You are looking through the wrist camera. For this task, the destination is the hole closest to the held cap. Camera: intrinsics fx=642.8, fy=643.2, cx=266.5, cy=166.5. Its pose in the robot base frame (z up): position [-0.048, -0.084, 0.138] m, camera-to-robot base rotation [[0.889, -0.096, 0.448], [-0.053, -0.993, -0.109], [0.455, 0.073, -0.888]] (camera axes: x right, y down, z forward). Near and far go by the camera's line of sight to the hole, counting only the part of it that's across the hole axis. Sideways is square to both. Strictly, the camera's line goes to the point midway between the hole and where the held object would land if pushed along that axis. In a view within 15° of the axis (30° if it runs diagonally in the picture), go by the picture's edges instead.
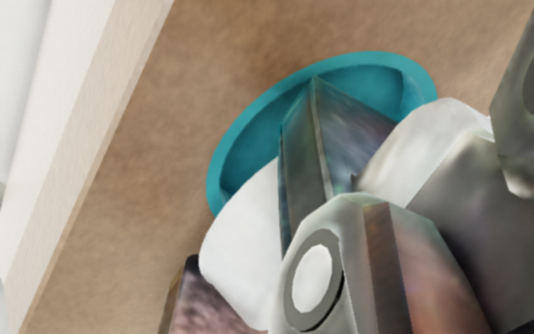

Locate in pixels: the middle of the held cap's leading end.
(279, 210)

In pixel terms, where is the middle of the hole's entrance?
(325, 157)

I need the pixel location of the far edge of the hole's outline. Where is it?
(350, 211)

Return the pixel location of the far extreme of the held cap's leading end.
(296, 241)

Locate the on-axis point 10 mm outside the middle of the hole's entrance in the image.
(357, 209)

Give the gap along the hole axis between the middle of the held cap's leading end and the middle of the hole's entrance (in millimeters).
4

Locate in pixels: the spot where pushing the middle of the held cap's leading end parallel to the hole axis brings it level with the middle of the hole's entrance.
(268, 188)

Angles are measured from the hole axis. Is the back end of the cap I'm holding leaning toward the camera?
No.

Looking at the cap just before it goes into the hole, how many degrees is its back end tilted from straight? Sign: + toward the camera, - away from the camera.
-11°

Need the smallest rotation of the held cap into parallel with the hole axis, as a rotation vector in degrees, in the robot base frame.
[-1, -13, -11]

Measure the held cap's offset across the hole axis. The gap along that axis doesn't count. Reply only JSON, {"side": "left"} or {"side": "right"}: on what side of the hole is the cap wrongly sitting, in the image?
{"side": "left"}

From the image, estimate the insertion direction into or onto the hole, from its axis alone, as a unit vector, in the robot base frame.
[0.02, 0.64, -0.76]

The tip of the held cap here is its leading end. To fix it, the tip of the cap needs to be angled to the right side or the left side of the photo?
It needs to be angled to the right side.

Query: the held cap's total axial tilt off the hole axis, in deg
17
